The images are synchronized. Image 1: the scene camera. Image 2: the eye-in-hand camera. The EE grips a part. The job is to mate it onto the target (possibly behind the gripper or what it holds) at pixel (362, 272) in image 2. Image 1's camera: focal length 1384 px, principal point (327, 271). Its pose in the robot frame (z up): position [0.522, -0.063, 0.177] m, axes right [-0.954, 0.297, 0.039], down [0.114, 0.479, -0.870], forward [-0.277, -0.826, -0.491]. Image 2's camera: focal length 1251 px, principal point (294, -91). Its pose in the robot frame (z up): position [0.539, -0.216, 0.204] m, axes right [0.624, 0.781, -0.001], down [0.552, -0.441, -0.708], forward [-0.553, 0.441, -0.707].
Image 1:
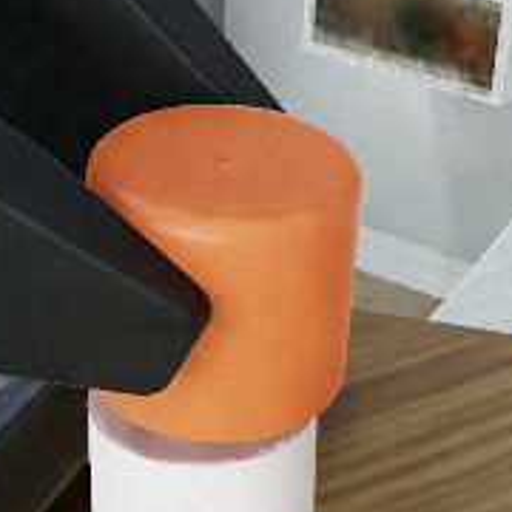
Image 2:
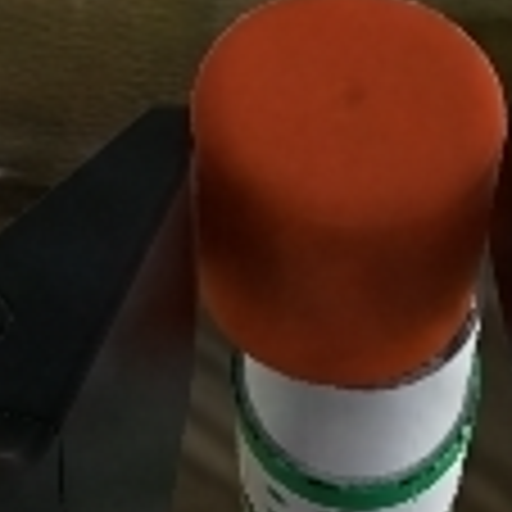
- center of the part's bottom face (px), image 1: (216, 363)
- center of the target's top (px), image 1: (203, 396)
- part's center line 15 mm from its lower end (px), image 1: (223, 235)
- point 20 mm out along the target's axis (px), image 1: (202, 219)
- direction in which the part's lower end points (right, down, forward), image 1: [-0.08, 0.85, 0.52]
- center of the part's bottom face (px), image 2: (337, 255)
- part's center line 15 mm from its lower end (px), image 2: (344, 155)
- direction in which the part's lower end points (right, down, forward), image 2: [-0.02, 0.75, 0.67]
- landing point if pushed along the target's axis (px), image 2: (336, 269)
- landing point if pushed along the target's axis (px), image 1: (216, 384)

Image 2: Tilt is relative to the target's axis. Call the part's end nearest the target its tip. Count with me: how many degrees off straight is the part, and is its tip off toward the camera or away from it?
3 degrees, toward the camera.

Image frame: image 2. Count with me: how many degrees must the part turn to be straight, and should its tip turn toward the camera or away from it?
3 degrees, away from the camera.

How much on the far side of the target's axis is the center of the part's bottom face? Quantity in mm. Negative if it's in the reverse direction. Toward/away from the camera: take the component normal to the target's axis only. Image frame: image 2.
+0.1

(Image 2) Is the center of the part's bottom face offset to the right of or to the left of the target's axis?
left

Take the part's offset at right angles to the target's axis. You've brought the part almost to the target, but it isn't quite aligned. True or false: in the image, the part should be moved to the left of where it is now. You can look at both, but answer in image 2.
False

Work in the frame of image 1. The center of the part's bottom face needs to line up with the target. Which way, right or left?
left

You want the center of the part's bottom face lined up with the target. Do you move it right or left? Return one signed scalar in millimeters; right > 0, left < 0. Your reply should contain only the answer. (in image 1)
-1.3
